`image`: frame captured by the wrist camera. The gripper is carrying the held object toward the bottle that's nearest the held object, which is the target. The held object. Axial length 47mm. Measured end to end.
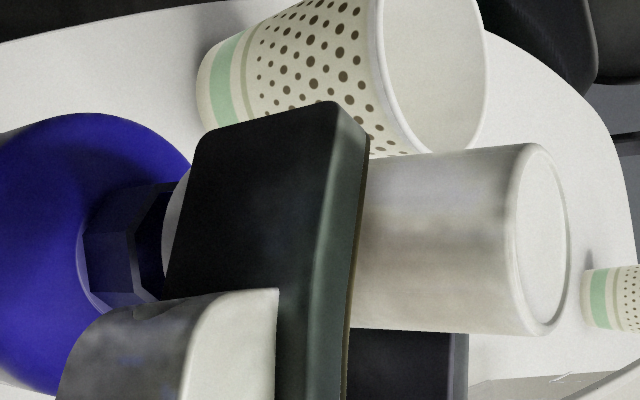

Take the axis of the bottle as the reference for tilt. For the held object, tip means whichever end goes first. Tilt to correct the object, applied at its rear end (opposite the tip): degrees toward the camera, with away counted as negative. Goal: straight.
4°

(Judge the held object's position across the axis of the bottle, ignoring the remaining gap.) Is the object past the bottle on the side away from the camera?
Yes

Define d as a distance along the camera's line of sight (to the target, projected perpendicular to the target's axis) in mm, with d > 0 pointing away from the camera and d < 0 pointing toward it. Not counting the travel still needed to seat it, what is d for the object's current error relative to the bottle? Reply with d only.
2.0

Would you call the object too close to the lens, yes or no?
No
